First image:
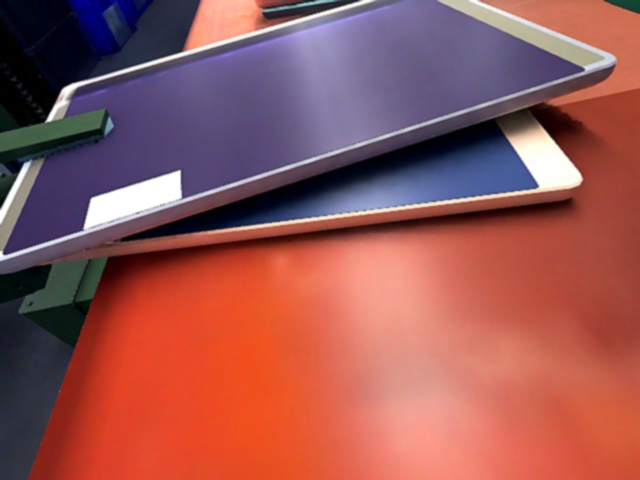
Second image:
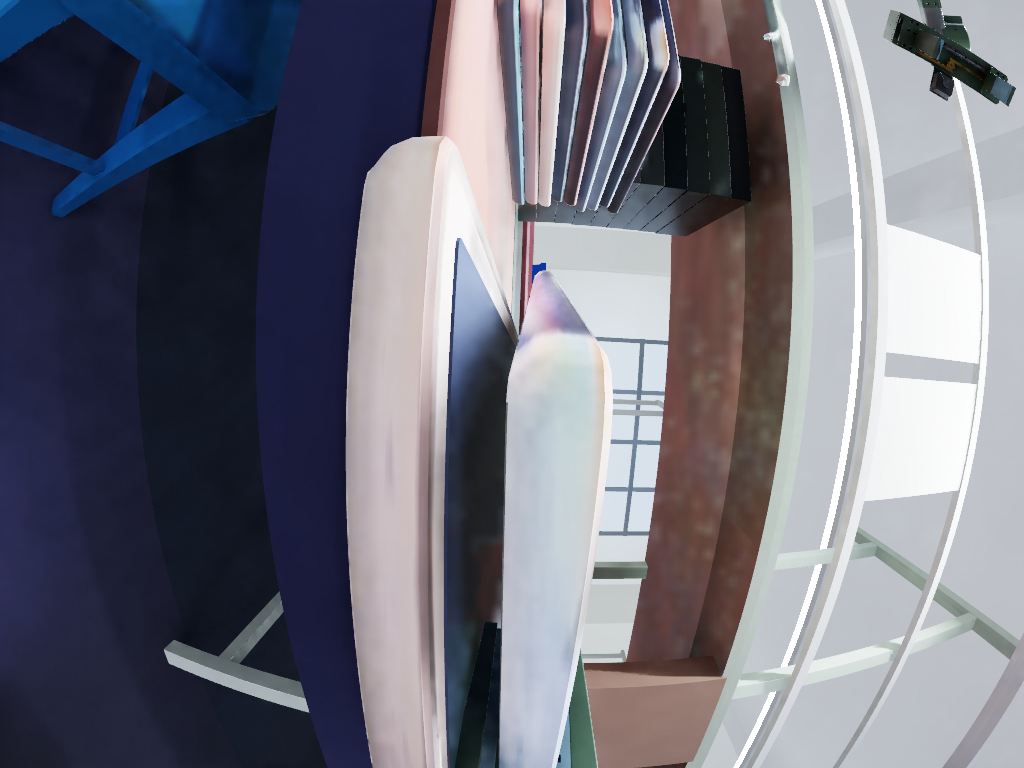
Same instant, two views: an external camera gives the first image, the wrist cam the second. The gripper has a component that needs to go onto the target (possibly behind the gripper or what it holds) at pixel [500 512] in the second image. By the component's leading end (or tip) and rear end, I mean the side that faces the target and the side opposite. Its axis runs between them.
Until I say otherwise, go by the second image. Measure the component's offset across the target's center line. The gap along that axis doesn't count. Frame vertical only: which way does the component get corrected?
Toward the bottom
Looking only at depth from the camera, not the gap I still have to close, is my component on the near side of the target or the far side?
It's on the far side.
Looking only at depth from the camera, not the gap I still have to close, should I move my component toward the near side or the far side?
Toward the near side.
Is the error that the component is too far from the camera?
Yes
